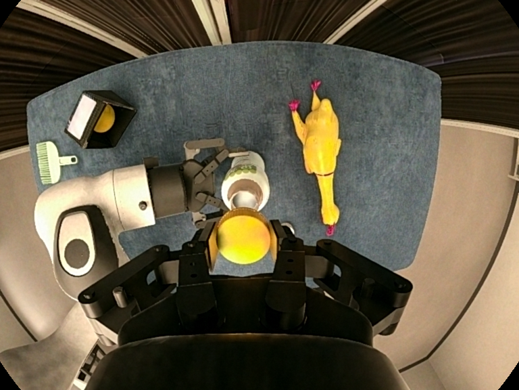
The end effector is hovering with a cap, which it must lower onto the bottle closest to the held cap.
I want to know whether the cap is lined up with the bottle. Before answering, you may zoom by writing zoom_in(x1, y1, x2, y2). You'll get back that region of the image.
zoom_in(180, 160, 300, 280)
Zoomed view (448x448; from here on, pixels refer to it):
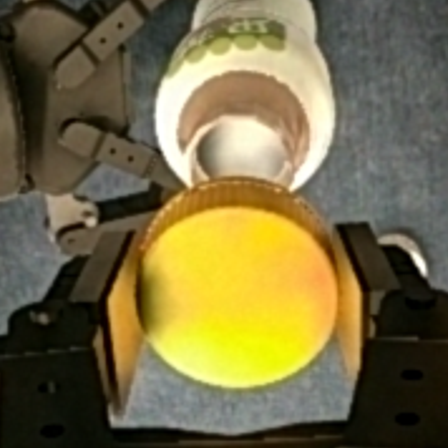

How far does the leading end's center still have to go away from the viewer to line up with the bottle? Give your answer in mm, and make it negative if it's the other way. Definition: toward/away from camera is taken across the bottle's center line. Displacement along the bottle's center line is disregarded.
9

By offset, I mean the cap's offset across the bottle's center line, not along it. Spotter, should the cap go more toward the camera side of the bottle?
No

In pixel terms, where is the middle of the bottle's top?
(240, 167)

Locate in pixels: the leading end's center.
(237, 265)

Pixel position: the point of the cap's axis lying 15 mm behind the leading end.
(237, 299)

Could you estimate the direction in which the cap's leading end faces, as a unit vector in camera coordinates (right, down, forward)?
[-0.06, -0.27, 0.96]

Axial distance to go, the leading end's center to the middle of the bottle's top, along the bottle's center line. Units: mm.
76 mm

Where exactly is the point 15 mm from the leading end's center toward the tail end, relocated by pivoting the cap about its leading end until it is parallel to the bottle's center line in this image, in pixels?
(236, 303)

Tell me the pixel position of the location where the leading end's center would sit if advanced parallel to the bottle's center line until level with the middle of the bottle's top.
(242, 140)
